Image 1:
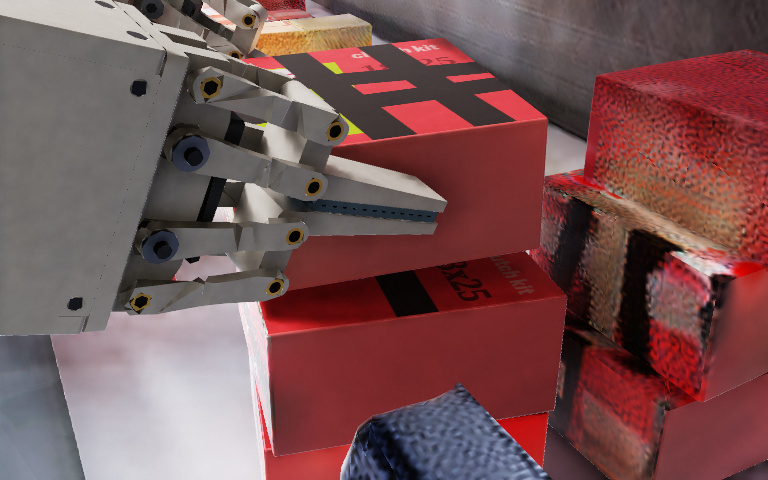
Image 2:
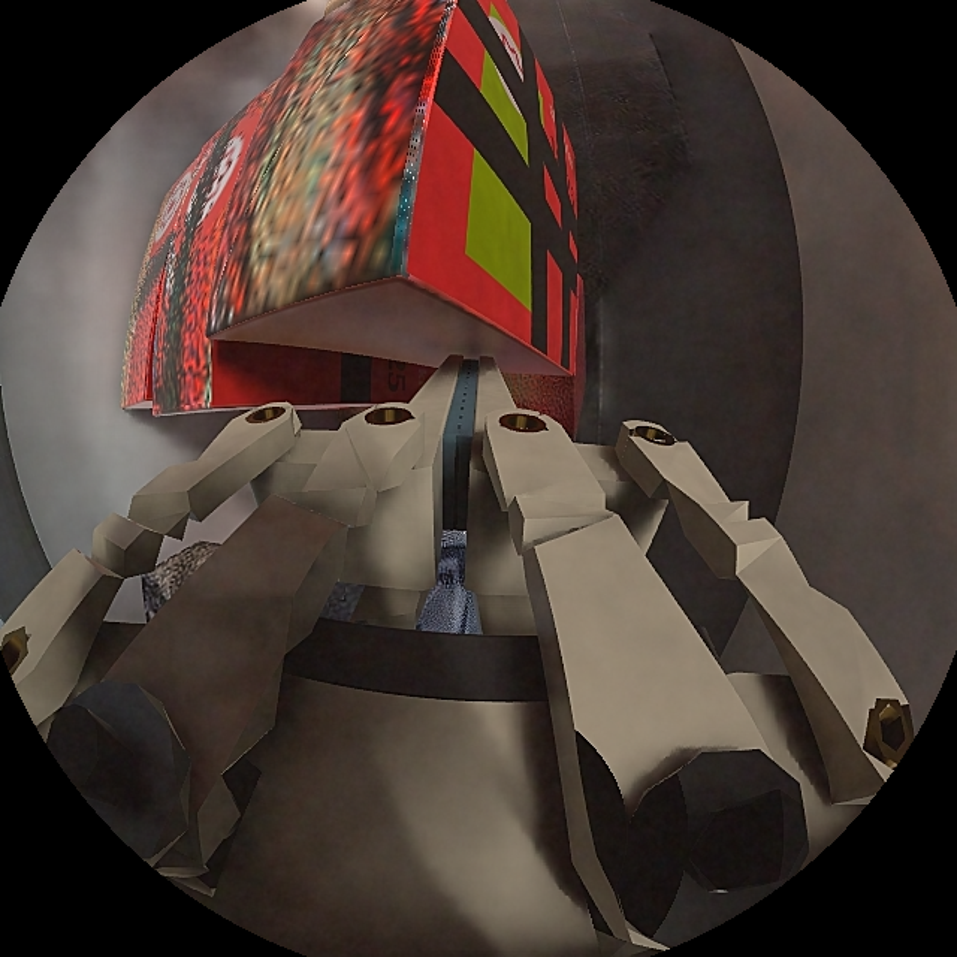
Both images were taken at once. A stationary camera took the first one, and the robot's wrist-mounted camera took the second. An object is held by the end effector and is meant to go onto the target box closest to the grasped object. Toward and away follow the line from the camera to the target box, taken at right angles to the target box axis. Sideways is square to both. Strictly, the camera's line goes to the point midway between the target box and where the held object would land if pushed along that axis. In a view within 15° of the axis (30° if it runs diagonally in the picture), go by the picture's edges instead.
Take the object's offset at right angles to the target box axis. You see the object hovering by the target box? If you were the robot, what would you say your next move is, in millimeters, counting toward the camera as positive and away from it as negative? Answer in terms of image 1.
+13.6 mm

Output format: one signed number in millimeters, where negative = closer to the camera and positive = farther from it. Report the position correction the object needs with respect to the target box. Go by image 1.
-13.6

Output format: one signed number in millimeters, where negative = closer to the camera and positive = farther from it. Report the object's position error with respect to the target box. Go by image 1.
13.6

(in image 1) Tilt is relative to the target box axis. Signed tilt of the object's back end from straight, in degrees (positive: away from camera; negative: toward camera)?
-2.7°

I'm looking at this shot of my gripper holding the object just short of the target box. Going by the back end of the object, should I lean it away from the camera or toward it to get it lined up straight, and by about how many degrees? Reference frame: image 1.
Away from the camera, 2.7°

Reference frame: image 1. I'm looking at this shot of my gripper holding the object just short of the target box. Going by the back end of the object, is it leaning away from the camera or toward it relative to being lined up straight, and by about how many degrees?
Toward the camera, 2.7°

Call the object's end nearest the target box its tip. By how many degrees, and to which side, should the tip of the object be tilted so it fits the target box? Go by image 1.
2.1° to the left

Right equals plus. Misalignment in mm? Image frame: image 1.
-10.0 mm

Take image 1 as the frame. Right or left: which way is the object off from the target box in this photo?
It's off to the left.
